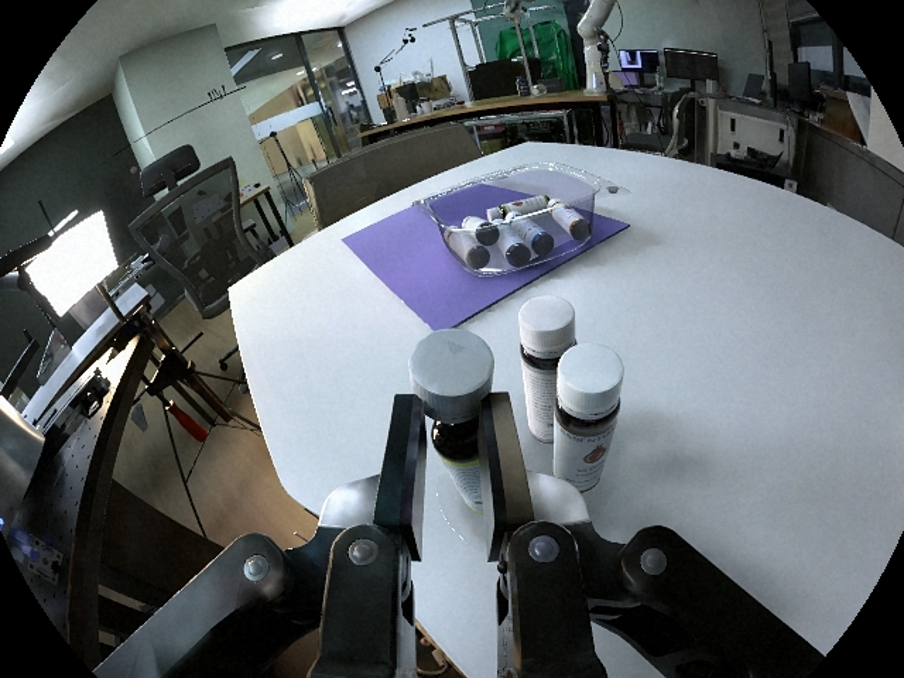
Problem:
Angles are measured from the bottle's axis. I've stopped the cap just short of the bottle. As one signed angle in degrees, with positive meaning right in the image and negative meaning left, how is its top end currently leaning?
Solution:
10°

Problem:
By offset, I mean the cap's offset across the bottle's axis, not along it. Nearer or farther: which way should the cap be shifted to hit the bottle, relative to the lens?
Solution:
Farther

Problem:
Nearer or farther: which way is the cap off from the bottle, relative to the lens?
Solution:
Nearer

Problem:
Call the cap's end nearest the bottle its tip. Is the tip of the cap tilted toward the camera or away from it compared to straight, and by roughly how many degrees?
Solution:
Away from the camera, 12°

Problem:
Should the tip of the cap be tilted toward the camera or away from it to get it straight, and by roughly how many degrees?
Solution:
Toward the camera, 12°

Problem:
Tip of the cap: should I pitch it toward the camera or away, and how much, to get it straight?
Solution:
Toward, 12°

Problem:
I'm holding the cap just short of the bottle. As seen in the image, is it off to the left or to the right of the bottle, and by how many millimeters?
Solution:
To the right, 1 mm

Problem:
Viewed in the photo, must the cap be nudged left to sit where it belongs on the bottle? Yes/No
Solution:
Yes

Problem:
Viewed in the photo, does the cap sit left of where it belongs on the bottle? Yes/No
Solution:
No
